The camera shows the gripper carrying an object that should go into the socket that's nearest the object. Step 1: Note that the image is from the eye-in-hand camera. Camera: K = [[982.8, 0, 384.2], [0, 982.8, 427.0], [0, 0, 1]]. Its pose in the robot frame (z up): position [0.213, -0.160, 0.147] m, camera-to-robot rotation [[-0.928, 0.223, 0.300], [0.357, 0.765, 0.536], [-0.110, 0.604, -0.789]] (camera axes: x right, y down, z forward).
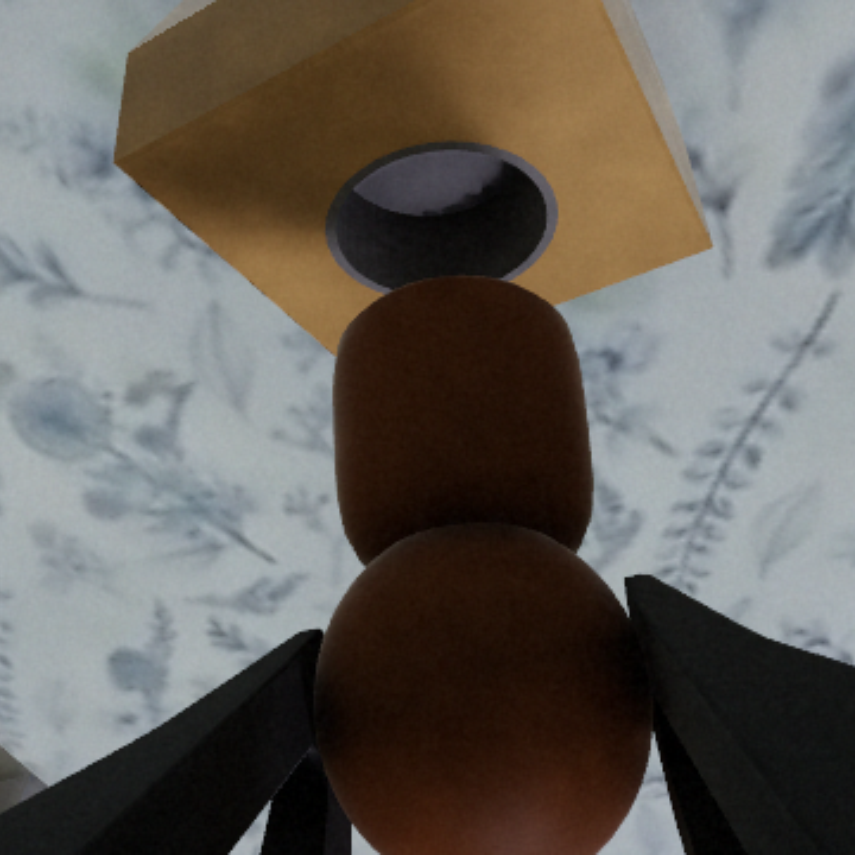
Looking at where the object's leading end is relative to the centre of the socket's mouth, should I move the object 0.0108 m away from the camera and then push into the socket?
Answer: No. Tilt the object's rear end 2 degrees away from the camera, pivoting on its leading end. Then make that move, and slide it straight in.

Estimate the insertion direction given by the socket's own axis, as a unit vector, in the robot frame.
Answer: [0.00, -0.40, -0.92]

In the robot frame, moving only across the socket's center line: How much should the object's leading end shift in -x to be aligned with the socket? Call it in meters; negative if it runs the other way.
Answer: -0.0029

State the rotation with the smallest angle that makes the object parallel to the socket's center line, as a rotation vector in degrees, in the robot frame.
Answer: [-2, 0, 0]

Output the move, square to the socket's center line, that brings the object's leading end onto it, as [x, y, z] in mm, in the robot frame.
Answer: [2.9, 9.5, -4.2]
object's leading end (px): [452, 345]
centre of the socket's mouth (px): [441, 229]
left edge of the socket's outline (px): [337, 240]
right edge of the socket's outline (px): [547, 217]
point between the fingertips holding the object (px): [481, 648]
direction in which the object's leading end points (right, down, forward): [-0.03, -0.84, 0.54]
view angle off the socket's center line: 48 degrees
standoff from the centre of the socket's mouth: 0.0300 m
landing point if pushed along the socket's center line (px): [437, 180]
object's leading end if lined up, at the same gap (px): [456, 388]
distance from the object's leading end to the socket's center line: 0.0108 m
